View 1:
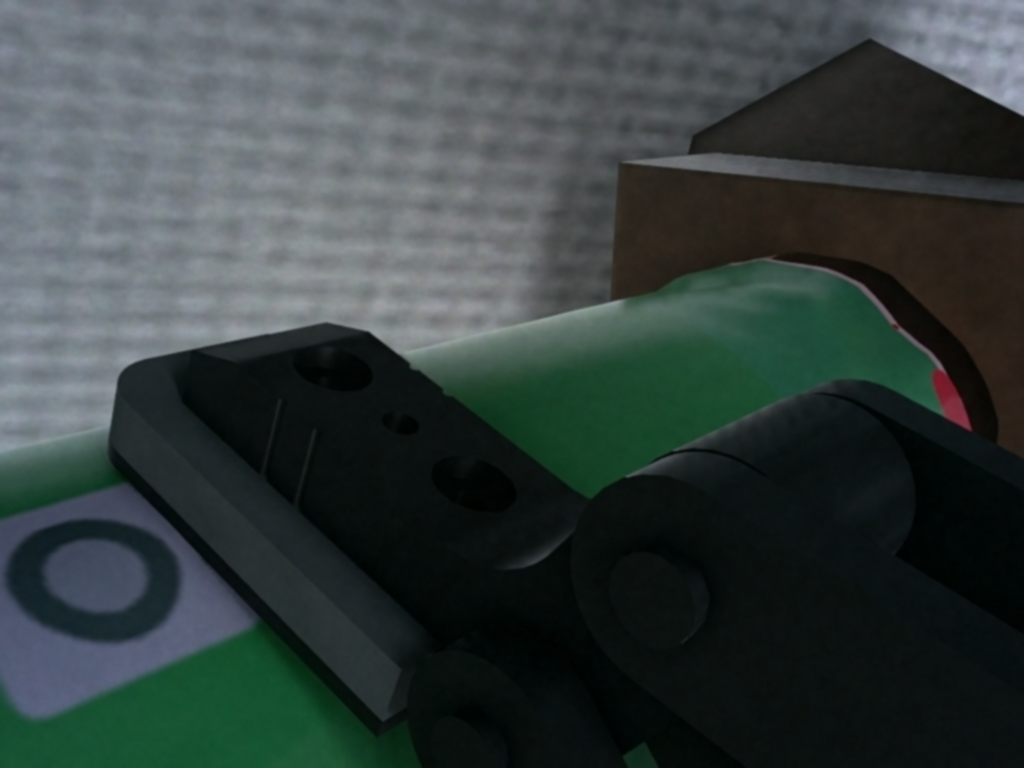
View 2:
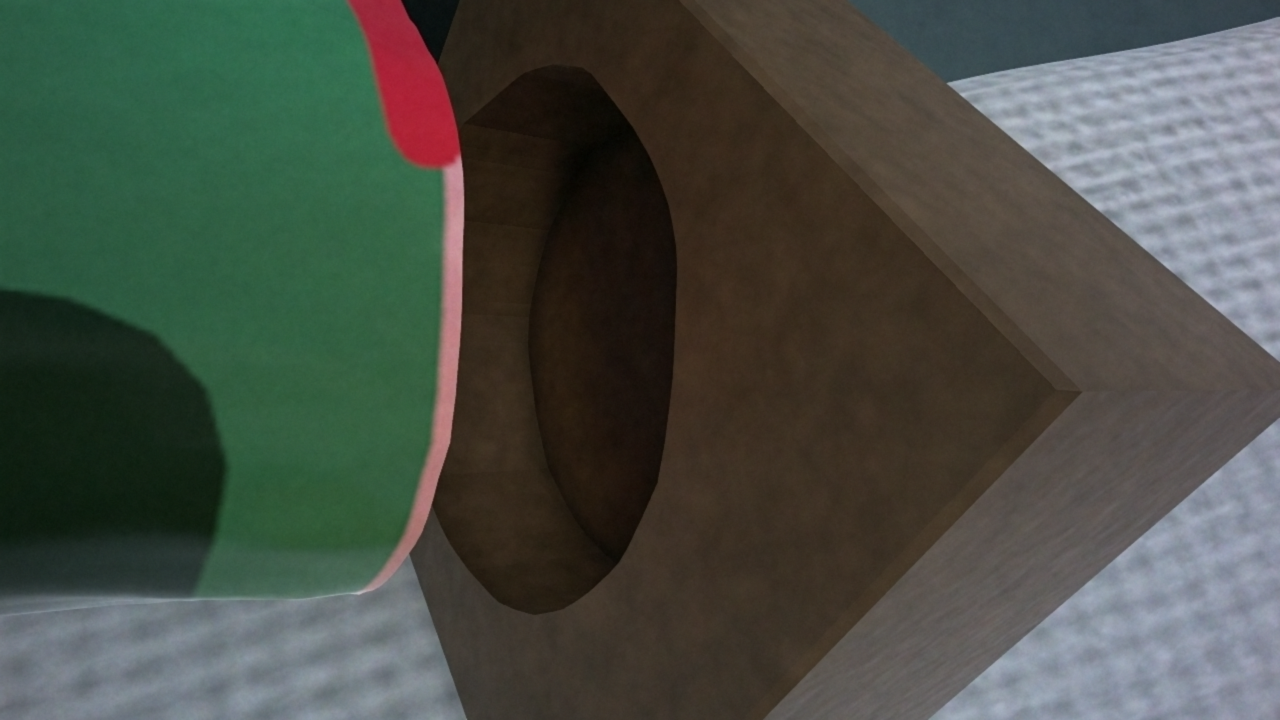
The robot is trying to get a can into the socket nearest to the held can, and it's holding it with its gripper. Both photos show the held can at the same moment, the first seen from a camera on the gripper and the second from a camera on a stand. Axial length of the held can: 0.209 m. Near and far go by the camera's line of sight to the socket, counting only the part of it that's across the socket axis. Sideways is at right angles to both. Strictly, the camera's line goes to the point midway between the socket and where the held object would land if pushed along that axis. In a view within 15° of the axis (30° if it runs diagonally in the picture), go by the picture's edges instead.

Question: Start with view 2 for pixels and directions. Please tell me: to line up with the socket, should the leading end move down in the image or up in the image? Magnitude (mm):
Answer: 5 mm down
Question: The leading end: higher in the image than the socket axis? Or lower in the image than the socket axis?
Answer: Higher
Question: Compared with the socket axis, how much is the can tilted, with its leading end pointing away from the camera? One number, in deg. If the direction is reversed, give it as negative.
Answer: -1
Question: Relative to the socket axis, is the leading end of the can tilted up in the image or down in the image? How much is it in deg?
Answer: 1° up
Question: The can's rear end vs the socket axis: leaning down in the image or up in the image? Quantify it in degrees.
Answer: 1° down
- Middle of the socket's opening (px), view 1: (806, 431)
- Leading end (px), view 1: (776, 449)
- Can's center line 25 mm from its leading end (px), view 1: (710, 483)
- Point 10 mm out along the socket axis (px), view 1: (786, 443)
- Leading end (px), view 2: (350, 293)
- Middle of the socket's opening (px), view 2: (512, 338)
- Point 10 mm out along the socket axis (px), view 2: (446, 336)
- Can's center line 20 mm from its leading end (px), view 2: (173, 285)
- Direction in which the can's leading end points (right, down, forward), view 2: [0.81, 0.00, 0.59]
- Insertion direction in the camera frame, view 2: [0.80, 0.02, 0.60]
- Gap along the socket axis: 23 mm
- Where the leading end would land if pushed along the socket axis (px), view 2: (513, 303)
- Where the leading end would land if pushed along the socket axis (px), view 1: (825, 420)
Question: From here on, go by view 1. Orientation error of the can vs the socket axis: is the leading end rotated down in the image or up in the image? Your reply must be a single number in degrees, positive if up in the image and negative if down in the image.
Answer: -1
